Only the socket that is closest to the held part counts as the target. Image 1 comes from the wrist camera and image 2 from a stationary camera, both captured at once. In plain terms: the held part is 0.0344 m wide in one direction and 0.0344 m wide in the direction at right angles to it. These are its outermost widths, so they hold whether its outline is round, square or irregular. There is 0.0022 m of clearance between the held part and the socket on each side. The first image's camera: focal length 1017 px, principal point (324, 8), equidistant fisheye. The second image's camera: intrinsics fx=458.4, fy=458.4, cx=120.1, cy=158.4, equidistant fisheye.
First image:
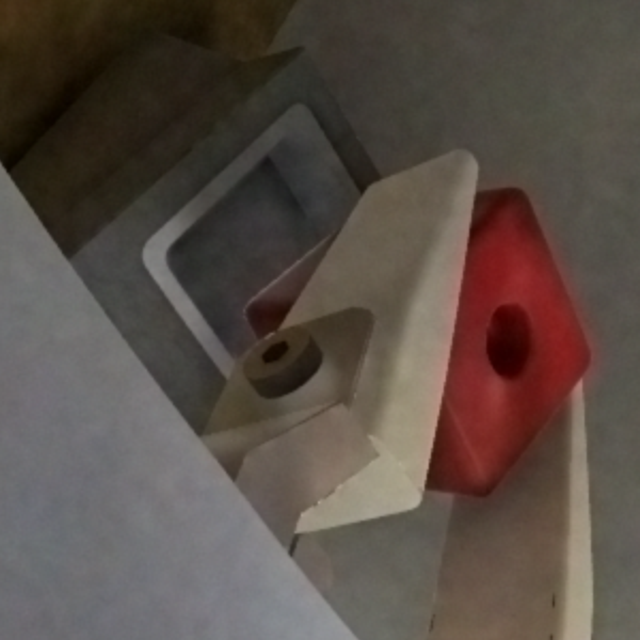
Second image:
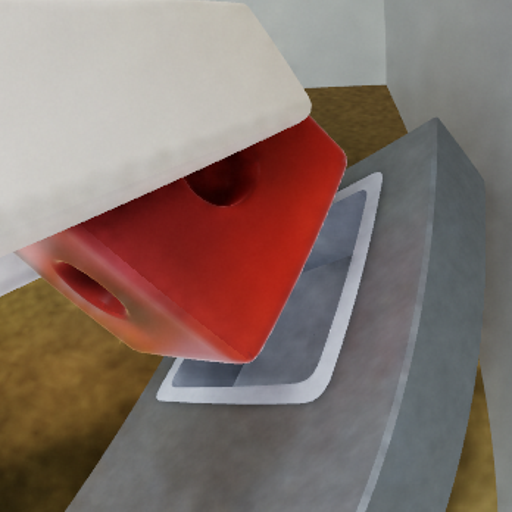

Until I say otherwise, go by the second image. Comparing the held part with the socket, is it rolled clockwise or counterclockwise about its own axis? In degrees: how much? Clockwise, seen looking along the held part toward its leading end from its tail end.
clockwise, 8 degrees
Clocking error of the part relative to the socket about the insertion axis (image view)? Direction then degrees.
CW 8 deg
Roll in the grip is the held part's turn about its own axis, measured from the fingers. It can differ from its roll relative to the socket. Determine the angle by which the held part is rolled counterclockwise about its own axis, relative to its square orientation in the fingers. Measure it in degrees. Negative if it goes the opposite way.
-8
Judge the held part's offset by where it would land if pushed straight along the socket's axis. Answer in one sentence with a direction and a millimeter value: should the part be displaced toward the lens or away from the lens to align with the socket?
It should be displaced 11 mm away from the lens.
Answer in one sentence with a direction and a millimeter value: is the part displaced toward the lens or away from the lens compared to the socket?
It is displaced 11 mm toward the lens.
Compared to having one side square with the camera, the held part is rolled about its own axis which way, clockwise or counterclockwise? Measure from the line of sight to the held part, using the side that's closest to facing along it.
counterclockwise
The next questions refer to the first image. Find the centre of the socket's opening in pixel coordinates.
(291, 272)
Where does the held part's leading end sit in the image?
(347, 336)
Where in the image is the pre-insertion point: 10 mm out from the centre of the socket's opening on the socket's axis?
(329, 271)
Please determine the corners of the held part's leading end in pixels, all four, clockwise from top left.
(234, 308), (367, 199), (441, 357), (325, 477)
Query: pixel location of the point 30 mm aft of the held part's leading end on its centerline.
(487, 339)
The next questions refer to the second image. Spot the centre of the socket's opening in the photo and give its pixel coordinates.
(268, 295)
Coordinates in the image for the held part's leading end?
(242, 269)
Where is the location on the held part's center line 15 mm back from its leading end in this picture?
(170, 207)
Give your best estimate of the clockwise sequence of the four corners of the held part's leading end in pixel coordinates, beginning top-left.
(231, 212), (356, 157), (258, 371), (139, 355)
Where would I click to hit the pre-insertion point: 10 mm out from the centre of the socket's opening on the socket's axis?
(230, 264)
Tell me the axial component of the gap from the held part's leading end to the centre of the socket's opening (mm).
12 mm
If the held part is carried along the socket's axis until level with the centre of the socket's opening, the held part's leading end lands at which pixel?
(293, 313)
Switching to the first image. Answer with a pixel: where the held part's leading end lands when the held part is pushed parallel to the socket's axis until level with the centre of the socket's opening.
(299, 334)
